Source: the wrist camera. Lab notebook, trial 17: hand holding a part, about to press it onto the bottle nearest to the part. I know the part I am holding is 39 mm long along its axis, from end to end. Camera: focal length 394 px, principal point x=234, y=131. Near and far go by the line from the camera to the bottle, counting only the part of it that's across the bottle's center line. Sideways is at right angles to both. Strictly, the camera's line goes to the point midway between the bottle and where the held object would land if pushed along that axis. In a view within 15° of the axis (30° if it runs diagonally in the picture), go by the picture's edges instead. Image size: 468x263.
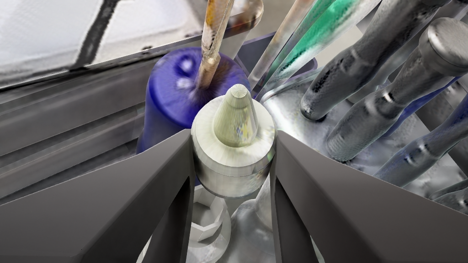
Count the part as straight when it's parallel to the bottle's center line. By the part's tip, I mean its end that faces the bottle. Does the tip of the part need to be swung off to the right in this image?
No.
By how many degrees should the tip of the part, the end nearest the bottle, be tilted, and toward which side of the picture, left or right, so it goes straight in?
10° to the left
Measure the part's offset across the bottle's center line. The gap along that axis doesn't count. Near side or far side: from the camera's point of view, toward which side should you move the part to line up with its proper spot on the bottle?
Near side
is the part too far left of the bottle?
no
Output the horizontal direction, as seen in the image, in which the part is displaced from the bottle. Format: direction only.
right
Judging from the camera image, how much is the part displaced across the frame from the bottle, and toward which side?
1.3 mm toward the right
